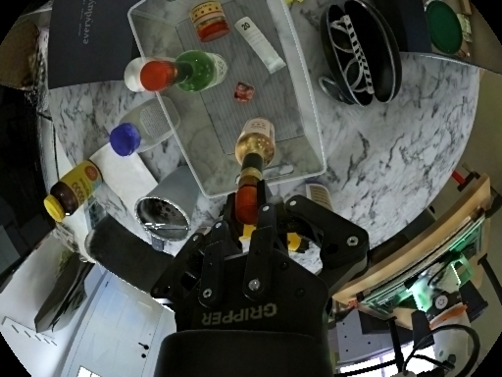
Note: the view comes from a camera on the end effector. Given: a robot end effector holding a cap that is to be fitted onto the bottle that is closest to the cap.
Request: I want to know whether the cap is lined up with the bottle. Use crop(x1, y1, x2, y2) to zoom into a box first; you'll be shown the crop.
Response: crop(200, 160, 300, 260)
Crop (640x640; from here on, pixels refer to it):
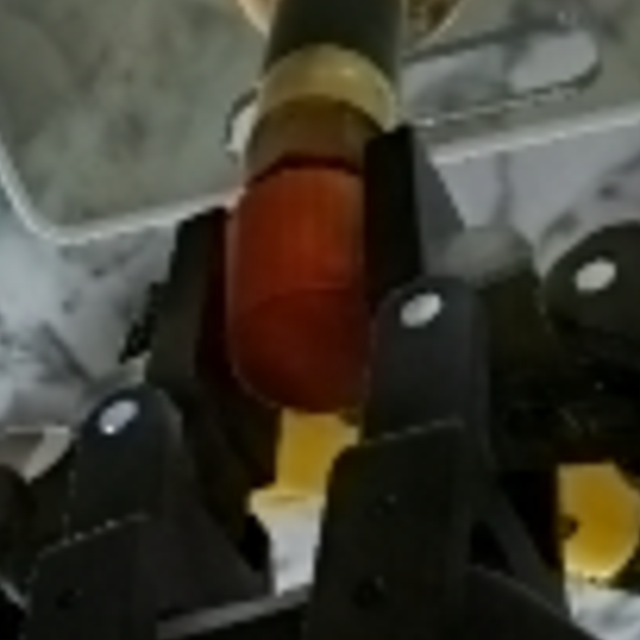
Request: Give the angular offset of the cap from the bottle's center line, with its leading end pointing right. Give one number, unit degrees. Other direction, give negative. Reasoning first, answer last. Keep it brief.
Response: Leading end at [314, 236]
20 mm back along its center line: [312, 340]
If it were straight, that would be at [300, 335]
The difference has a component of 12.5 px right
At about 8.33 px/mm, that's 12.5 / 8.33 = 1.5 mm
Its tail end leans asin(1.5 / 20) = 4° that way, so its leading end points left
=> -4
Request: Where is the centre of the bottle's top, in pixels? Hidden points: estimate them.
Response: [313, 209]
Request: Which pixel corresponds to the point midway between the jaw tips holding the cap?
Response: [327, 226]
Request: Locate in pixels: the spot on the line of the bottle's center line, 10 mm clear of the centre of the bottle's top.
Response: [307, 255]
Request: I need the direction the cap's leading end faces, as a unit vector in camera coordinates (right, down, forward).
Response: [0.01, -0.59, 0.81]
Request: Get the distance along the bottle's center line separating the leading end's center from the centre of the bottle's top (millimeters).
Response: 2.0 mm
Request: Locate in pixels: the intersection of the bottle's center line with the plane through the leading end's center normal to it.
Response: [312, 218]
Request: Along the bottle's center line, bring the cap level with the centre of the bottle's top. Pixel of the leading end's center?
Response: [315, 227]
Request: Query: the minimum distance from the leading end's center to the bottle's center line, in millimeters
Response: 2.9 mm
